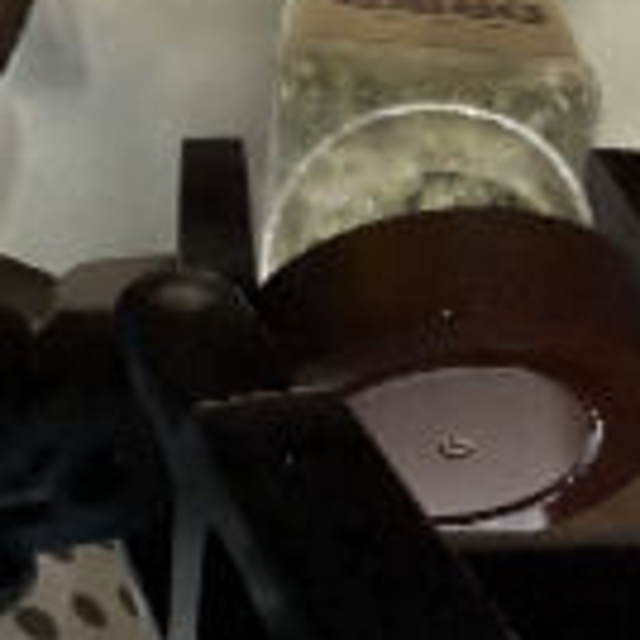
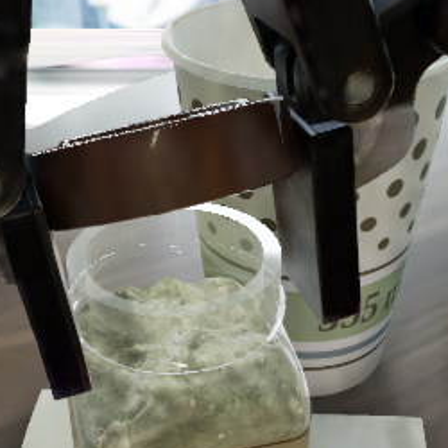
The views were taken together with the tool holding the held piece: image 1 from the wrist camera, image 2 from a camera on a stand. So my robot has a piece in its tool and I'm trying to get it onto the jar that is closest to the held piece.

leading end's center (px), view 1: (444, 347)
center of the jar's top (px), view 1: (435, 302)
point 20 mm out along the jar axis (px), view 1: (443, 396)
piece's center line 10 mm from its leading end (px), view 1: (454, 428)
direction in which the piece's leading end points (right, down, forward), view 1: [0.03, -0.70, 0.71]
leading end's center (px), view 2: (170, 196)
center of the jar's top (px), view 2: (173, 252)
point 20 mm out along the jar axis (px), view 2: (170, 150)
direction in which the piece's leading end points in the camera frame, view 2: [0.23, 0.97, 0.12]
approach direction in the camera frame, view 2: [0.04, 0.87, 0.49]
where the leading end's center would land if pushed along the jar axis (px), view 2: (172, 256)
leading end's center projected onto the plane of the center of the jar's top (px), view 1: (439, 294)
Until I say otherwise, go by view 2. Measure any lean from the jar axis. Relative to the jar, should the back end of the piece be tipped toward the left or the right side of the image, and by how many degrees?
Toward the right side, 11 degrees
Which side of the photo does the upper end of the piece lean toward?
The left.
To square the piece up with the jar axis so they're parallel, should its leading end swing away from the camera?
yes
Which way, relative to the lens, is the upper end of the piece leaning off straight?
Away from the lens
